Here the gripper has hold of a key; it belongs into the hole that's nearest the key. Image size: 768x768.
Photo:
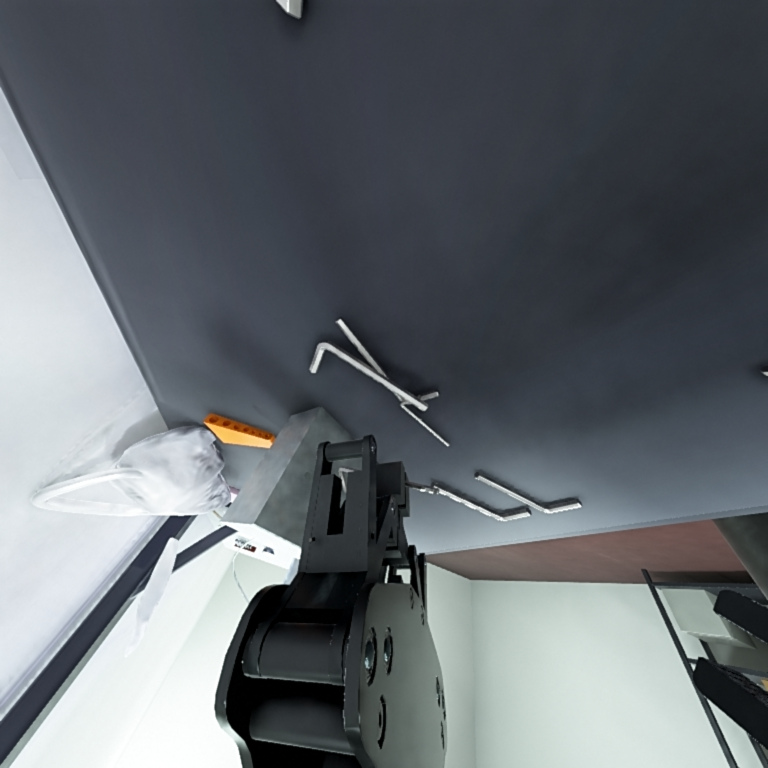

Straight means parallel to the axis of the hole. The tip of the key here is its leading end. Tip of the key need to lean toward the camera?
No
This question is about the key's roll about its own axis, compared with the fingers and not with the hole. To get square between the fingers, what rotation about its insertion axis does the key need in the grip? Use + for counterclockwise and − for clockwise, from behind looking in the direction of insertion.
16°
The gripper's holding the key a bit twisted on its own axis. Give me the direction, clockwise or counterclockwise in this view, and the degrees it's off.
Clockwise, 16°
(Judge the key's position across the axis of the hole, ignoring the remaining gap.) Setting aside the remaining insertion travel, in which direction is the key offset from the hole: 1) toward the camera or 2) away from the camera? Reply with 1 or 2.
1
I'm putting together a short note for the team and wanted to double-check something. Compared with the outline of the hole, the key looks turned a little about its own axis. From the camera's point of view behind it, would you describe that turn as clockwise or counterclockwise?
Clockwise
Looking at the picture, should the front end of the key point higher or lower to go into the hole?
lower
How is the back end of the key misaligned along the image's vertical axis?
Tilted down
